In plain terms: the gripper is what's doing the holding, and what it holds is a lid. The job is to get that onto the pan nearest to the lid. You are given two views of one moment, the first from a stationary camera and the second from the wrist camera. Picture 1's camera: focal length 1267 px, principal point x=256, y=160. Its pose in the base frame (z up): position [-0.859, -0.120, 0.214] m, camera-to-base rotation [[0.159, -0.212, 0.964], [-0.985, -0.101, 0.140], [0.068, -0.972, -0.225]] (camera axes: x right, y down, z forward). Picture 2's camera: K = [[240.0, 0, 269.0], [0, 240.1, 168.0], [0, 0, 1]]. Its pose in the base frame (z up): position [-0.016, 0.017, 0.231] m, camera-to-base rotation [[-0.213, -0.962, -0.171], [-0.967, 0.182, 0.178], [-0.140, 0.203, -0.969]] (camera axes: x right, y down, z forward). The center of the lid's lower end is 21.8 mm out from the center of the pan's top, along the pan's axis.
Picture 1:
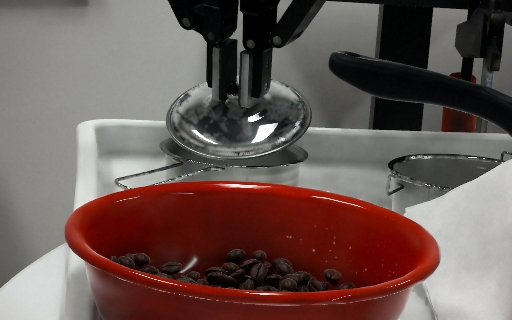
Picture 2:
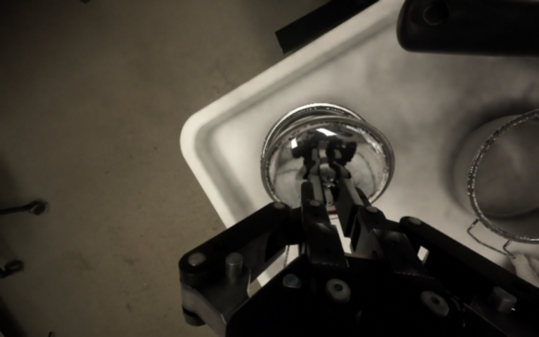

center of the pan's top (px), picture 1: x=233, y=148
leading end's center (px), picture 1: x=238, y=118
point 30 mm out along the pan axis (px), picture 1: x=236, y=104
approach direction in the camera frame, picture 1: [-0.07, 0.97, 0.23]
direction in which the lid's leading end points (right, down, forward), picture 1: [0.05, 0.80, 0.60]
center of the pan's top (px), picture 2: x=318, y=164
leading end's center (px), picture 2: x=324, y=174
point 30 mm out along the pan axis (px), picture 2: x=321, y=172
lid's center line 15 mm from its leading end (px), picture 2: x=327, y=187
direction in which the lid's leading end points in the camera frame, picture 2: [0.08, -0.59, 0.80]
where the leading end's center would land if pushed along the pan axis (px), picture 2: x=322, y=168
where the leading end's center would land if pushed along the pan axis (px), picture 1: x=236, y=150

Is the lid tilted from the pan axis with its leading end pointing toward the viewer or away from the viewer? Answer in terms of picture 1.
away

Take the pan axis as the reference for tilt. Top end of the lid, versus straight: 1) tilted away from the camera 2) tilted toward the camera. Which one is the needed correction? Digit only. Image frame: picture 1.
1

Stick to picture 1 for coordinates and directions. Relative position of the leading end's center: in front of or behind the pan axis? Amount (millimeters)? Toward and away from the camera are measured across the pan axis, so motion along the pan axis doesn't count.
in front, 4 mm

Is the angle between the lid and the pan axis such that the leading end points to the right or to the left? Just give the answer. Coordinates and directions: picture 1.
right

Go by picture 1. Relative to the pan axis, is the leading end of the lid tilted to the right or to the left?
right

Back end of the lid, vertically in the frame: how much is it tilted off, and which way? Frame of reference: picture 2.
24°, down

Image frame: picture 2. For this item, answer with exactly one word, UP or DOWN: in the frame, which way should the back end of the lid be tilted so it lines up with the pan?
UP

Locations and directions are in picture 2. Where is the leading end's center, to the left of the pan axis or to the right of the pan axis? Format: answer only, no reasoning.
right
